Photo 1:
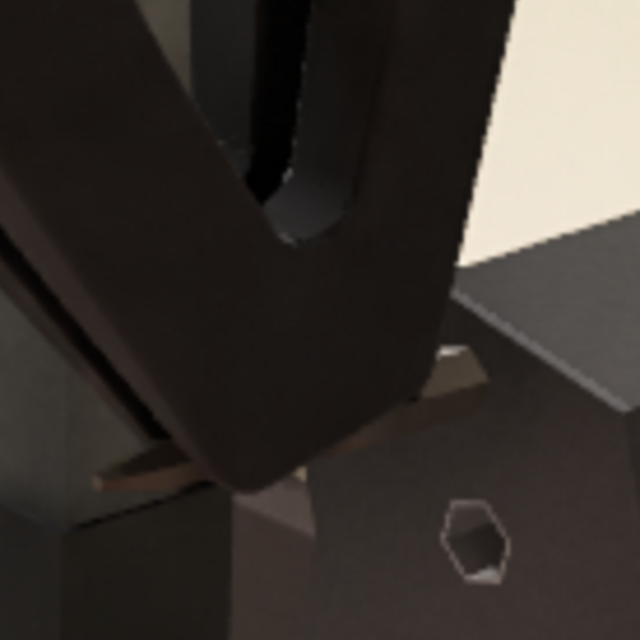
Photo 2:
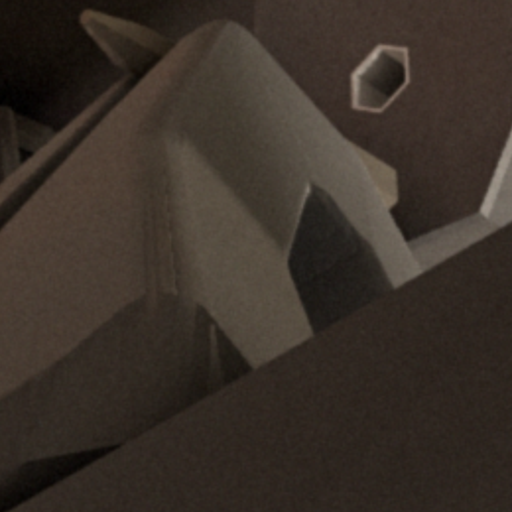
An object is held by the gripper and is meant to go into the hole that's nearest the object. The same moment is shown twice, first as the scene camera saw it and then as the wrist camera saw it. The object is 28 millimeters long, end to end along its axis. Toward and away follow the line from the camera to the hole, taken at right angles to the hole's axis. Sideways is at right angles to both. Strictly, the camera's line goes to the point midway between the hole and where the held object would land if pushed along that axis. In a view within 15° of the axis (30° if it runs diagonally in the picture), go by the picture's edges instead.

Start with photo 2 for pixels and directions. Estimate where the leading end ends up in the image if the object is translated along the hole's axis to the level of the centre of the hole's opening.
(401, 212)

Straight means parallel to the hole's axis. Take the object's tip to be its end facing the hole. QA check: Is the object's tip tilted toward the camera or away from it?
The tip is tilted 3° away from the camera.

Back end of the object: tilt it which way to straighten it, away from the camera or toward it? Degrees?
Away from the camera, 3°

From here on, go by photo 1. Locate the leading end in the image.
(462, 380)

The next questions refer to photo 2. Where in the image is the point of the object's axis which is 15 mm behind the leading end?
(228, 105)

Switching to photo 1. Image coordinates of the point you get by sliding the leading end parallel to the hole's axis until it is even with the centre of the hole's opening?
(497, 368)

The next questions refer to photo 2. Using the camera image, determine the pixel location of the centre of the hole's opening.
(379, 78)

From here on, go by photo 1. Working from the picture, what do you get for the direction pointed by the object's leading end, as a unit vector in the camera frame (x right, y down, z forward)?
[0.60, -0.20, 0.77]

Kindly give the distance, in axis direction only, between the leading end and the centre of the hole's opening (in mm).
3 mm

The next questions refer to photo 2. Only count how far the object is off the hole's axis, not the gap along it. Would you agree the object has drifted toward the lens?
Yes

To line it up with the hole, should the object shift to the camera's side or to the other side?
the other side

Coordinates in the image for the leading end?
(373, 195)

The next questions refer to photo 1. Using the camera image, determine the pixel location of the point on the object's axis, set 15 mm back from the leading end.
(274, 433)

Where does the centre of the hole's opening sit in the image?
(475, 541)

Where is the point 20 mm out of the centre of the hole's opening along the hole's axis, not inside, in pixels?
(235, 635)

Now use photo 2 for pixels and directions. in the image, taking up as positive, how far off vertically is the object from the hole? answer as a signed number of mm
-7 mm

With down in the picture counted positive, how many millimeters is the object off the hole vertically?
7 mm
